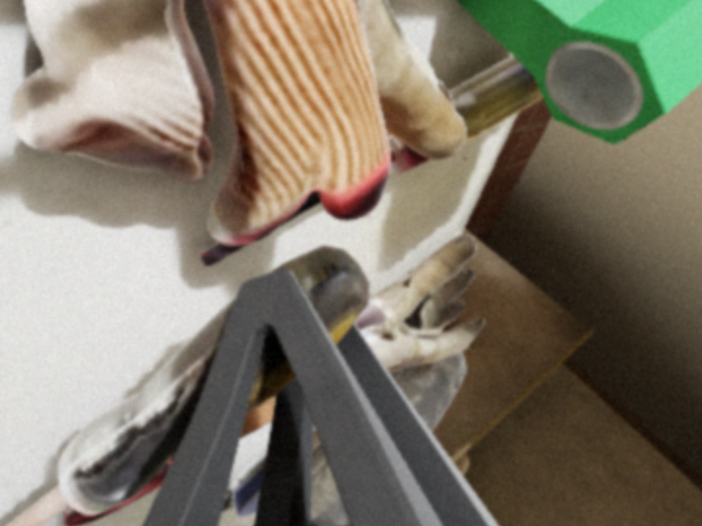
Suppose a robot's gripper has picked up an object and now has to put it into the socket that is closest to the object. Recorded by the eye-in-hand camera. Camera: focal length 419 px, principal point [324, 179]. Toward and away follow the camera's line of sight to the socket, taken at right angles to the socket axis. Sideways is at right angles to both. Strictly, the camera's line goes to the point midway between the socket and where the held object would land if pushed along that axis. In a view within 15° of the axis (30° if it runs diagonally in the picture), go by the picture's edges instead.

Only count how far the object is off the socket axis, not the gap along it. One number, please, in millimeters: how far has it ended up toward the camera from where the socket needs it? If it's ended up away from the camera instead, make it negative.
+2 mm

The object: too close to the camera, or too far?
Too close

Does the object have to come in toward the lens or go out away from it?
out

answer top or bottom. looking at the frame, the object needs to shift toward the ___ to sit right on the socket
bottom

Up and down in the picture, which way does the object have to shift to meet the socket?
Down

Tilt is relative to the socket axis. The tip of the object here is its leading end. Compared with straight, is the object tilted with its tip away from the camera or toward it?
It's tilted with its tip toward the camera.

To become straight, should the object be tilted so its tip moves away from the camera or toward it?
It should be tilted so its tip moves away from the camera.

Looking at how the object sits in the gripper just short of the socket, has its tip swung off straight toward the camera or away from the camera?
Its tip has swung 11° toward the camera.
